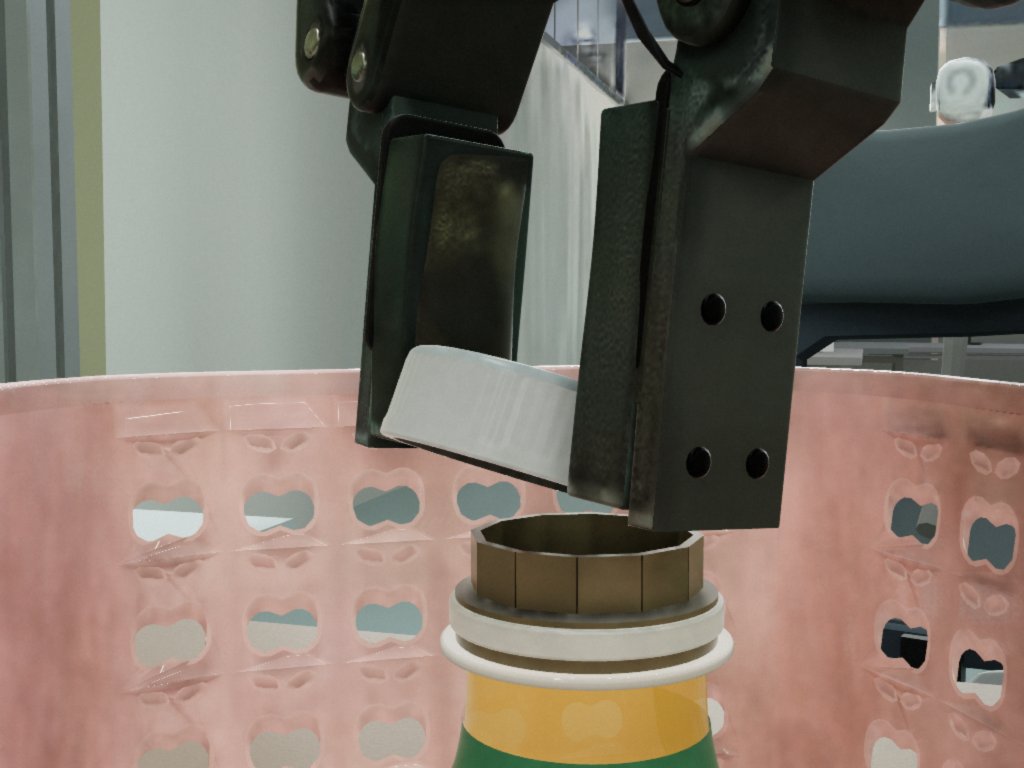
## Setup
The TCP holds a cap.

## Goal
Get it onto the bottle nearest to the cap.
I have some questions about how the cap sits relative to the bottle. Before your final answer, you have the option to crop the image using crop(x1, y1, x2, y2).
crop(320, 178, 910, 768)
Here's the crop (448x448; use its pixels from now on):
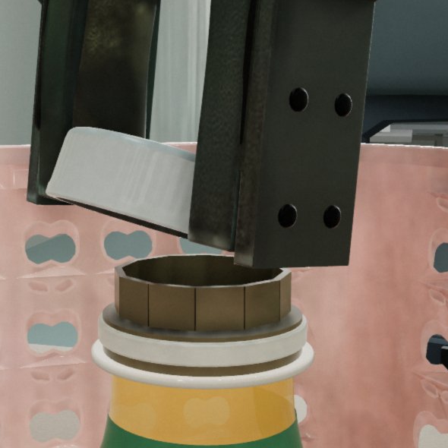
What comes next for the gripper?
Swing the cap's tail end 16 degrees left and 11 degrees towards the camera, pivoting on its lower end. Move the cap 9.9 mm right and 7.5 mm away from the camera. Then slide it straight on.
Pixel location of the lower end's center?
(148, 225)
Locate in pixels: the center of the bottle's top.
(201, 268)
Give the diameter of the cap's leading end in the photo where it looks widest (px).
217
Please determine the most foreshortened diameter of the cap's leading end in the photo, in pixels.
7
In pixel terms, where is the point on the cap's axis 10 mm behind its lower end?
(164, 172)
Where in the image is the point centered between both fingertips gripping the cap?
(161, 238)
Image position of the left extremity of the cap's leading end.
(45, 194)
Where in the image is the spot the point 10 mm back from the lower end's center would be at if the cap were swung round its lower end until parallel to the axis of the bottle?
(148, 170)
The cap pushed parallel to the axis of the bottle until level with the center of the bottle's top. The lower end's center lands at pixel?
(148, 276)
